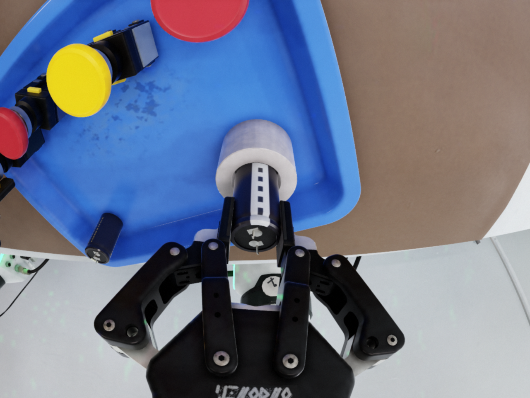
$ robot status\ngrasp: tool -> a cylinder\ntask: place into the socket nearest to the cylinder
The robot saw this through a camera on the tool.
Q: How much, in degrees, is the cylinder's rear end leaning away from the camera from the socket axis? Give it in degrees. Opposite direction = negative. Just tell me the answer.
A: 1
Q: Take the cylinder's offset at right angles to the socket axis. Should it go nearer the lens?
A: No
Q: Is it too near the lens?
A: Yes
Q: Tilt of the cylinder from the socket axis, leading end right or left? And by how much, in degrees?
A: 0°
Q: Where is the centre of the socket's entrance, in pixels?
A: [256, 182]
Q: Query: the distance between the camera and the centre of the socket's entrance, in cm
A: 19.3 cm
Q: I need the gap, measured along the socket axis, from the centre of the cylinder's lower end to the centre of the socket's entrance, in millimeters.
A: 0.6 mm
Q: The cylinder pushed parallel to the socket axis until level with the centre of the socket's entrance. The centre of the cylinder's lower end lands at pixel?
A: [256, 178]
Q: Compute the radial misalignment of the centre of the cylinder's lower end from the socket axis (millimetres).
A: 3.8 mm
